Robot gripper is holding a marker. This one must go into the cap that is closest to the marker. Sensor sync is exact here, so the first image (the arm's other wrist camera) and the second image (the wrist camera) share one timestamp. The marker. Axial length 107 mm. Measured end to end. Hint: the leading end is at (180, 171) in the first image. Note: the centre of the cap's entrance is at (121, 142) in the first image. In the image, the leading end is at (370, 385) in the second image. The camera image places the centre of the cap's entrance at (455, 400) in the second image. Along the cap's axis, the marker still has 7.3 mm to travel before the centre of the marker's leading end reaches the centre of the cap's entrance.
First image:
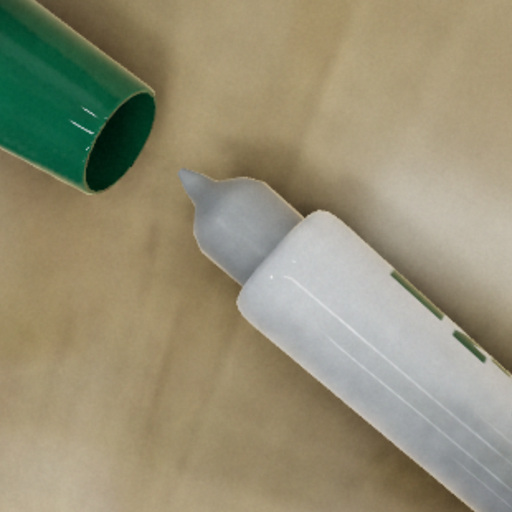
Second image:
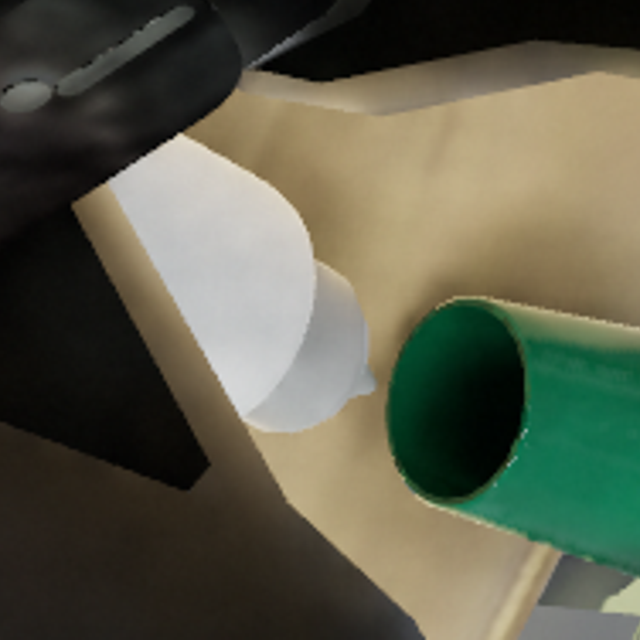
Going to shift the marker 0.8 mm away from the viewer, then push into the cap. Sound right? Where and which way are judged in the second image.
Not yet. That move goes the wrong way. Tilt the marker's rear end 8° toward the bottom of the picture and 5° away from the viewer, pivoting on its leading end. Move the marker 0.8 mm toward the viewer. Then slide it straight in.
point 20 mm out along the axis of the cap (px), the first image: (267, 235)
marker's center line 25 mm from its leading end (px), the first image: (338, 308)
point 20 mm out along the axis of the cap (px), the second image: (239, 341)
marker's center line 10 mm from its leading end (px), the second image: (276, 337)
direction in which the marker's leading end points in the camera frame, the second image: [0.71, 0.47, 0.53]
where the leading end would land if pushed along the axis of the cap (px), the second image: (445, 405)
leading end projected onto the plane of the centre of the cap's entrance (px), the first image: (125, 136)
